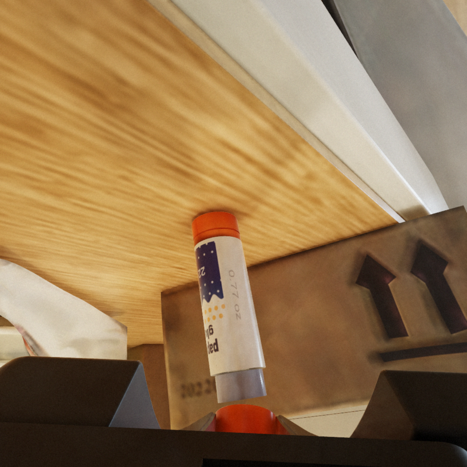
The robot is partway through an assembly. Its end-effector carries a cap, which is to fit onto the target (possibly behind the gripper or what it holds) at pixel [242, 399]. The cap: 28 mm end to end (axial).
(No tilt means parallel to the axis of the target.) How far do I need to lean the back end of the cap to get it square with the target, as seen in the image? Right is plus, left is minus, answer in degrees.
10.6°
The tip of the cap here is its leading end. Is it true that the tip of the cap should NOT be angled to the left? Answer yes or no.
no
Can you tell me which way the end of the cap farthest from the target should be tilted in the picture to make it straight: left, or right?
Right
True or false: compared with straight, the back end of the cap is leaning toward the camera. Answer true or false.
true
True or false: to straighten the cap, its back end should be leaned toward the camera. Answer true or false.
false
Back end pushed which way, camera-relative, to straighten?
Away from the camera.
